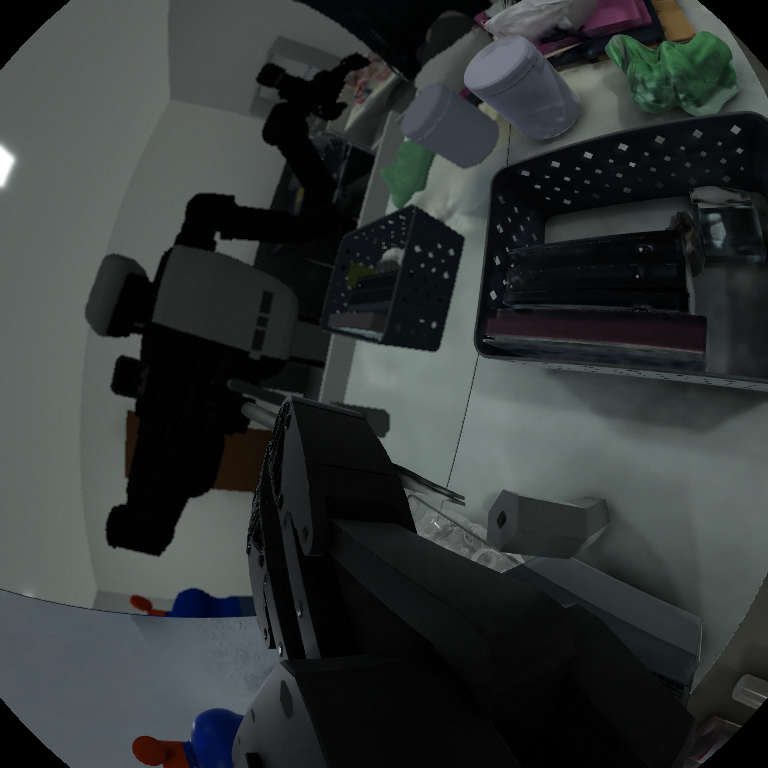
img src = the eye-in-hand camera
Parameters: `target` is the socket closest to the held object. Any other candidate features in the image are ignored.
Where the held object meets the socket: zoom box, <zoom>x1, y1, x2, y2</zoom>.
<zoom>390, 440, 530, 580</zoom>
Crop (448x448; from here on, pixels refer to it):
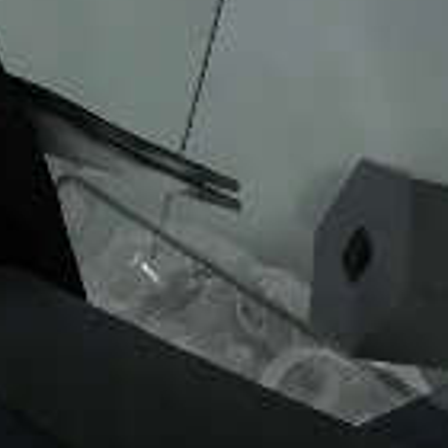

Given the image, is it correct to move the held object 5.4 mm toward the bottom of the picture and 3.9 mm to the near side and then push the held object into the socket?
Not yet. Tilt the held object's rear end 7° toward the bottom of the picture, pivoting on its leading end. Then make that move, and push it straight in.

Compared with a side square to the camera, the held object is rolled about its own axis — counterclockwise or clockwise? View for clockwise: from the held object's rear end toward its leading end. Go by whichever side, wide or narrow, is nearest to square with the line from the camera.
Clockwise

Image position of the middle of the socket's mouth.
(356, 254)

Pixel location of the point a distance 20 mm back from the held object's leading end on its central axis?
(127, 155)

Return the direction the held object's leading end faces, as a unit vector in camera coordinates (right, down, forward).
[0.91, 0.40, 0.05]

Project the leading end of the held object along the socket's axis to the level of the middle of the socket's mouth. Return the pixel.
(353, 220)
